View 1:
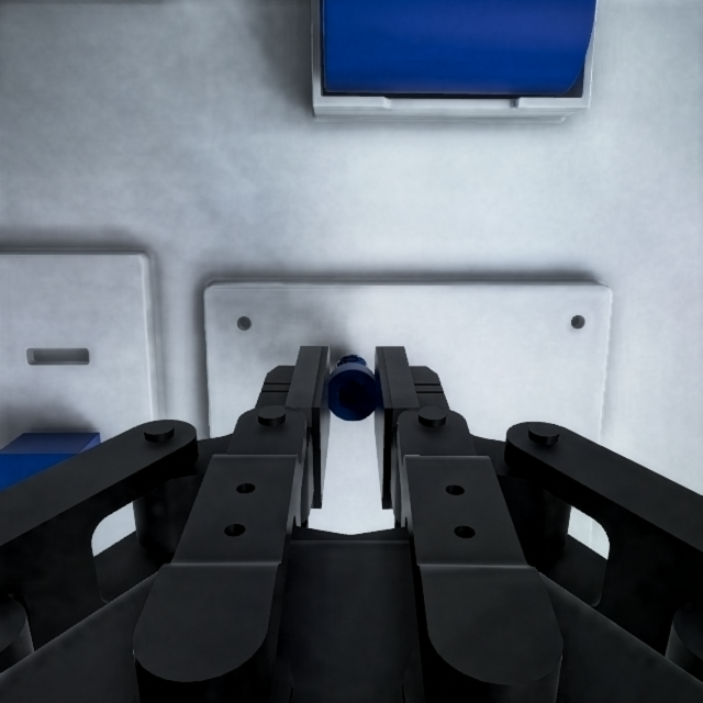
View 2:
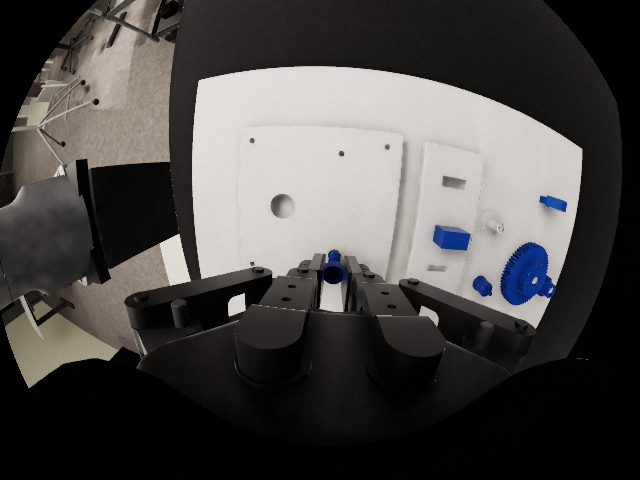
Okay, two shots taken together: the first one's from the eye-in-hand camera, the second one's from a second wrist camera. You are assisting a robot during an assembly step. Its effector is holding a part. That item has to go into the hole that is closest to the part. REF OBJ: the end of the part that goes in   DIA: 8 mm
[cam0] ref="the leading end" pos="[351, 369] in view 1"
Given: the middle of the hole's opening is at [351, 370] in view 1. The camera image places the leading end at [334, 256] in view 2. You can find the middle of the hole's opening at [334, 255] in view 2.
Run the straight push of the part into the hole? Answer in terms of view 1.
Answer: Yes. It's lined up and straight, so guide it straight in.
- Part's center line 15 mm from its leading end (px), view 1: [351, 382]
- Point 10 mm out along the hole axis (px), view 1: [352, 379]
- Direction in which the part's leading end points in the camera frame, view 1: [-0.01, -0.19, 0.98]
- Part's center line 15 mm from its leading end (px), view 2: [333, 265]
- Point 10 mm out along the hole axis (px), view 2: [333, 261]
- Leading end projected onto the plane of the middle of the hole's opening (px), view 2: [334, 256]
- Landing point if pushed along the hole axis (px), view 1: [351, 368]

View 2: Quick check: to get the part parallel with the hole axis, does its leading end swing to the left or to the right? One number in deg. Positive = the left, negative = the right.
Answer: -1

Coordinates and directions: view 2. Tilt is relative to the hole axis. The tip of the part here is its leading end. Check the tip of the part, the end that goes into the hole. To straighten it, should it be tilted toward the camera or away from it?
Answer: Away from it

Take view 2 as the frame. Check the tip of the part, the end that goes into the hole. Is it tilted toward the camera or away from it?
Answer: Toward the camera
